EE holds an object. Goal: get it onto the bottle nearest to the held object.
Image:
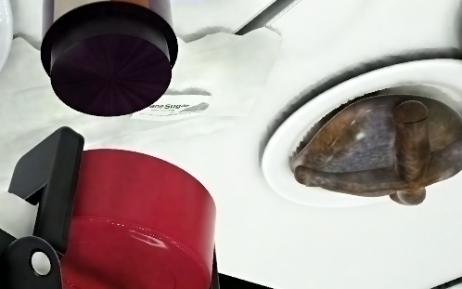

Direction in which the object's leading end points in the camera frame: [0.17, -0.70, 0.70]

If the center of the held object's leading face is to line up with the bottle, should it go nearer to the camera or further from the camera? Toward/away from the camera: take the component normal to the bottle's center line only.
Further

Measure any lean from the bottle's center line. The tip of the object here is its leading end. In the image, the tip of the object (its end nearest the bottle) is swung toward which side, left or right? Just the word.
right

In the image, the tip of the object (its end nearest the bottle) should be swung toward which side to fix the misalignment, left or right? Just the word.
left
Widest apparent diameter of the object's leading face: 178 px
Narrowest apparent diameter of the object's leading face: 94 px
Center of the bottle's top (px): (111, 78)
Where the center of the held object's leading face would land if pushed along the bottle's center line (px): (116, 73)
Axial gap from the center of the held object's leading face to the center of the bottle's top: 50 mm
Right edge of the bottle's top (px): (172, 74)
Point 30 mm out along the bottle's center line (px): (116, 150)
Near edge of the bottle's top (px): (108, 33)
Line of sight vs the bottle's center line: 47.3 degrees

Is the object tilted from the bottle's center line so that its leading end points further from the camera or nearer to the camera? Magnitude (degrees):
Further, 2.3 degrees

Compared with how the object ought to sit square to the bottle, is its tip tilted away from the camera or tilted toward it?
Away from the camera
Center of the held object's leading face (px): (127, 203)
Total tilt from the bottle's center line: 14.6 degrees
